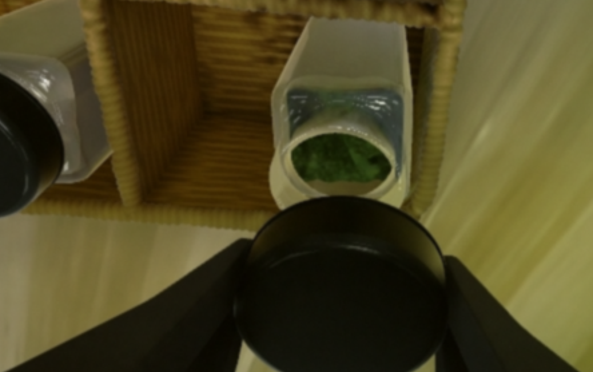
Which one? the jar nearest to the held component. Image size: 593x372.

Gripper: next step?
Shift the held component 5.3 mm left and 1.4 mm towards the camera. Then slide it straight on.
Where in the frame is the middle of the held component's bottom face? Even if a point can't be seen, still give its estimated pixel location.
(346, 276)
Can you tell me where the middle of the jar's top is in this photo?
(337, 186)
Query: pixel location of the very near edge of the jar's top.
(345, 124)
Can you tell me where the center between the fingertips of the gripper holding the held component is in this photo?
(347, 268)
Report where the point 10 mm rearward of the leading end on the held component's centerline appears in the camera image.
(342, 311)
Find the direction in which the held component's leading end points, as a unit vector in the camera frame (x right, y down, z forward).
[0.01, -0.51, 0.86]
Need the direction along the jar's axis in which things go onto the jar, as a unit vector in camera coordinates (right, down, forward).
[0.01, -0.51, 0.86]
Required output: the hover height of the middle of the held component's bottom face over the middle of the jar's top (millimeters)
32.5
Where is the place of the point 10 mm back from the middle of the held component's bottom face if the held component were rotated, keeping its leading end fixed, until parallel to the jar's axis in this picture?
(342, 311)
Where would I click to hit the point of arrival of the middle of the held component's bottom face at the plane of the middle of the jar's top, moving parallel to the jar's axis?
(355, 193)
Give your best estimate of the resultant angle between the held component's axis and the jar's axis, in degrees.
0
